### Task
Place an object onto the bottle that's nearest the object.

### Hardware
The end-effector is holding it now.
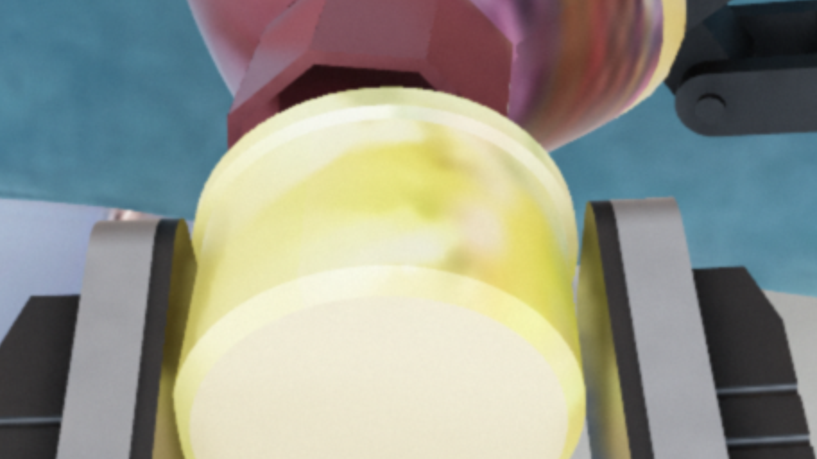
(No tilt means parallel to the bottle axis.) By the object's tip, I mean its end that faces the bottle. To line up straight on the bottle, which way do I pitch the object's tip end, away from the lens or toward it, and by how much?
Away from the lens, 5°

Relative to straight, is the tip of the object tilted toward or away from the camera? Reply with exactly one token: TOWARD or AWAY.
TOWARD

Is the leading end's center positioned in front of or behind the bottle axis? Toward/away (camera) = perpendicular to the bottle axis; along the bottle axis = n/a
In front

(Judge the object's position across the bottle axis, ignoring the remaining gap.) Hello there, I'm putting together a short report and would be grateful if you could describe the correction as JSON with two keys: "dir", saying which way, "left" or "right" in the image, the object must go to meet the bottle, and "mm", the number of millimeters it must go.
{"dir": "left", "mm": 3}

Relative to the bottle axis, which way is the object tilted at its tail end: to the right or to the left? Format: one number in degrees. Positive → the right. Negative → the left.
+8

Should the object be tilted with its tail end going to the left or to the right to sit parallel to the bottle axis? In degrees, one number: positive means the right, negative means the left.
-8
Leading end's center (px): (385, 236)
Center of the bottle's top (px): (364, 177)
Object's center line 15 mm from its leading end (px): (386, 358)
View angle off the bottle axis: 32°
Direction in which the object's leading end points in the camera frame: [-0.02, -0.56, 0.83]
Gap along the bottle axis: 10 mm
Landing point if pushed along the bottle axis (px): (398, 177)
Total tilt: 10°
